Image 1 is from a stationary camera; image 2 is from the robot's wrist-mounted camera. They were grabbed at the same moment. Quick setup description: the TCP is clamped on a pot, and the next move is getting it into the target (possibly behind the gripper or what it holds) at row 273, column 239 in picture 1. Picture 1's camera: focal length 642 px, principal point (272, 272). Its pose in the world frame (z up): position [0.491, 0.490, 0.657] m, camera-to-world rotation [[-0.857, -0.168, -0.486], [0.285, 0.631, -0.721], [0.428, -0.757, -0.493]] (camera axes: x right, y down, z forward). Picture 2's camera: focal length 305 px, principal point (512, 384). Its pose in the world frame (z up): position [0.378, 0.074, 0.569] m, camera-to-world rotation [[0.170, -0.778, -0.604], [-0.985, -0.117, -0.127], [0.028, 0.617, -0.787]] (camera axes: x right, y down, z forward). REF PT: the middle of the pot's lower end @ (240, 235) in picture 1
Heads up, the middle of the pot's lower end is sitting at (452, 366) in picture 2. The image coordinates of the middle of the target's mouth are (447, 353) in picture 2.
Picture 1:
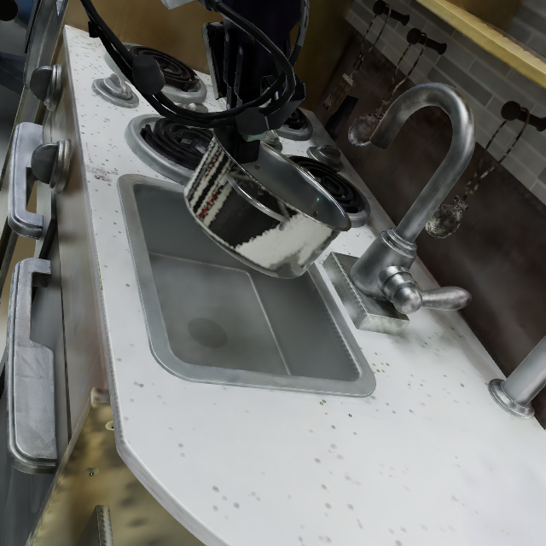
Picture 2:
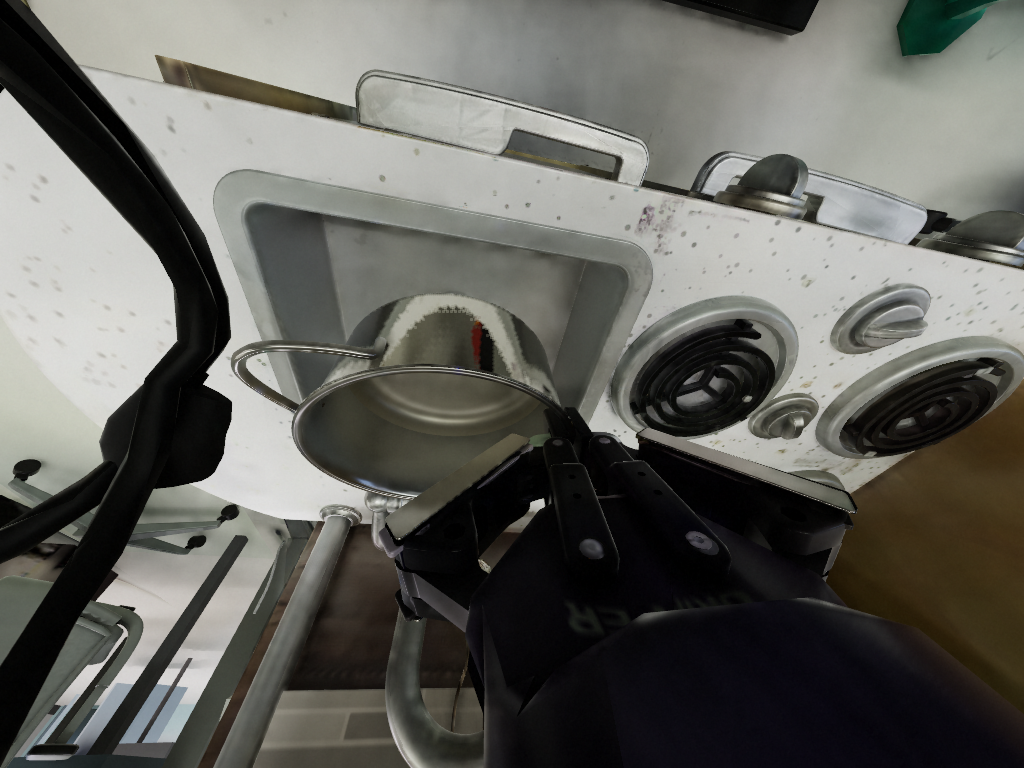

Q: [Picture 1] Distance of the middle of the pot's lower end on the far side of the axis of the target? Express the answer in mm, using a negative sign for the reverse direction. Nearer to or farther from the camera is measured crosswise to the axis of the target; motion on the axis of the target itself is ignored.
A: 0.9
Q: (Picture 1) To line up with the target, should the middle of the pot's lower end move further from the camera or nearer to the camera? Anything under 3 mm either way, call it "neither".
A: neither
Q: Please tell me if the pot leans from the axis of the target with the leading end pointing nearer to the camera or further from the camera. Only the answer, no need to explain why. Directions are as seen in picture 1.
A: nearer
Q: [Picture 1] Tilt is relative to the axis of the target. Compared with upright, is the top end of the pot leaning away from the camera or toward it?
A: away
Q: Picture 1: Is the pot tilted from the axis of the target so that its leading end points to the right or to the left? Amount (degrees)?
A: 8 degrees left
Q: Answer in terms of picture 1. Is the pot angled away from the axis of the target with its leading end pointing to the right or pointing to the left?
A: left
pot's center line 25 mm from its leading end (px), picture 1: (258, 212)
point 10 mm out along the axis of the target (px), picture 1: (244, 263)
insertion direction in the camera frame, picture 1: [-0.43, 0.76, 0.49]
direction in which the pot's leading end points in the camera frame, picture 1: [-0.57, 0.74, 0.34]
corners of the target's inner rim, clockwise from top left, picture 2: (234, 197), (637, 268), (566, 440), (306, 415)
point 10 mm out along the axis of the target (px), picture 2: (445, 360)
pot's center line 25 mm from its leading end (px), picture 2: (449, 398)
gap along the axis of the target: 31.2 mm
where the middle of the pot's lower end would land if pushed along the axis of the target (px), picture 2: (458, 341)
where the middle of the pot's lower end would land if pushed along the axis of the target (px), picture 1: (225, 265)
